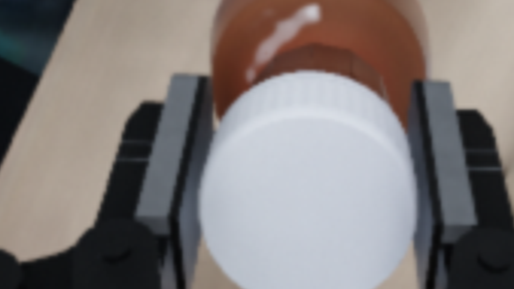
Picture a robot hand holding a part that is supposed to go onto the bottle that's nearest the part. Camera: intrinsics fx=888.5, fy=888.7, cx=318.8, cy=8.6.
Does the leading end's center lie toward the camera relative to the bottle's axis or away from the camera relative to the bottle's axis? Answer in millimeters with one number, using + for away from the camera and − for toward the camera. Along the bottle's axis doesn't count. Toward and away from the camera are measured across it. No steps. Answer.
-1
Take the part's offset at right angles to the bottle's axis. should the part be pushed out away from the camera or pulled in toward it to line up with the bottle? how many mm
pushed out away from the camera, 1 mm
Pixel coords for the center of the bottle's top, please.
(316, 142)
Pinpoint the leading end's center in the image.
(310, 162)
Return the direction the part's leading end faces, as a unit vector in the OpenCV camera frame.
[0.01, -0.28, 0.96]
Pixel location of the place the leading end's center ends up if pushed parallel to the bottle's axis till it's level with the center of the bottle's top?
(311, 136)
